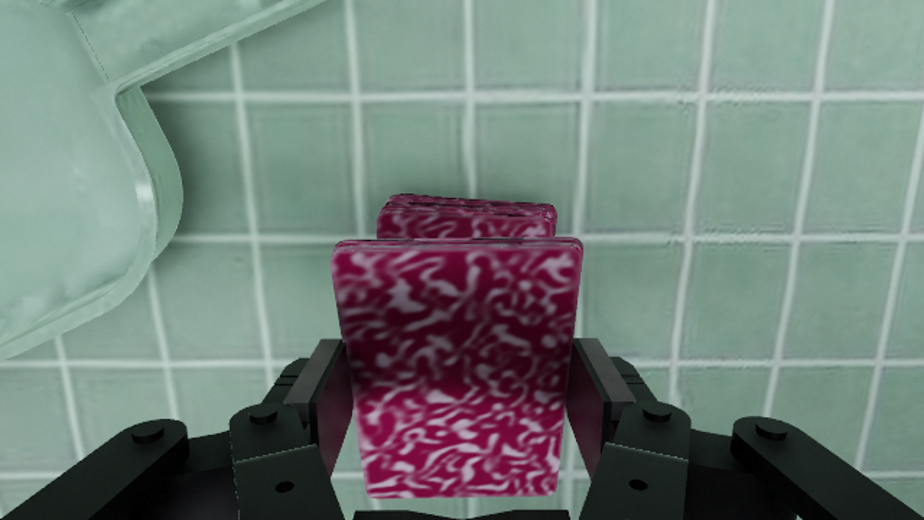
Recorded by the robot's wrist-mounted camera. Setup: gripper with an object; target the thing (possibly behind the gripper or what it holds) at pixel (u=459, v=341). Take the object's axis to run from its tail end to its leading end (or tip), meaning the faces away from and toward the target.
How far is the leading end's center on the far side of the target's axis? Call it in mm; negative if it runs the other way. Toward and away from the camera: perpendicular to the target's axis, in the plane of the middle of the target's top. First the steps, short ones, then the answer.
Leading end at [460, 383], target at [459, 341]
Gap along the axis ≈ 44.9 mm
Pushed straight on, it lands at [459, 320]
Its miss has a component of 20.3 px closer to the camera
Scale that way ≈ 2.74 px/mm
Offset = 20.3 / 2.74 = 7.4 mm
=> -7.4
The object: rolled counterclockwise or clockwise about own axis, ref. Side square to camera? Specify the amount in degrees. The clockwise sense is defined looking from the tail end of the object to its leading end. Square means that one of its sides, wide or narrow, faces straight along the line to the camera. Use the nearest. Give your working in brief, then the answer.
Across its leading end, its midline runs from [353, 384] to [567, 381]
Square to the camera, that would run from [353, 384] to [567, 381]
So it's rolled about 0°
=> 0°
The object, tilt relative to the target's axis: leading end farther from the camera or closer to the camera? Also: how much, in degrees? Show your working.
Leading end at [460, 383]
10 mm back along its center line: [460, 411]
If it were straight, that would be at [460, 401]
The difference has a component of 10.2 px farther from the camera
At about 3.59 px/mm, that's 10.2 / 3.59 = 2.8 mm
Its tail end leans asin(2.8 / 10) = 16° that way, so its leading end points closer to the camera
=> closer, 16°
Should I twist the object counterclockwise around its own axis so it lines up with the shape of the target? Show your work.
Across its leading end, its midline runs from [353, 384] to [567, 381]
Matched to the target, that would run from [352, 380] to [567, 386]
So it's rolled about 3° counterclockwise
=> no
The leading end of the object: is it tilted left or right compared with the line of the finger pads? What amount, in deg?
Can't tell exactly from this view: somewhere between 6° left and 30° right. A closer look or another angle would help.
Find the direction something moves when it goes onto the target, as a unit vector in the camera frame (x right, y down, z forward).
[-0.01, -0.27, 0.96]
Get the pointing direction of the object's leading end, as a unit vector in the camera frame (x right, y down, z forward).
[-0.01, -0.53, 0.85]
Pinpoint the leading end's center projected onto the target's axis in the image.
[459, 408]
